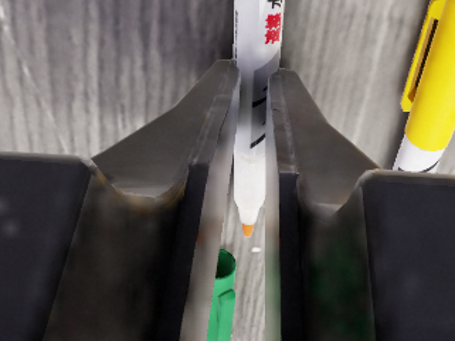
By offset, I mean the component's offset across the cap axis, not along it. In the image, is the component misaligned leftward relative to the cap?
No

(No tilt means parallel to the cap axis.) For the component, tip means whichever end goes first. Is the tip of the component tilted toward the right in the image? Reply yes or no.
yes

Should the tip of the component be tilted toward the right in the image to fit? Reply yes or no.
no

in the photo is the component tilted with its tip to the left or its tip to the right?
right
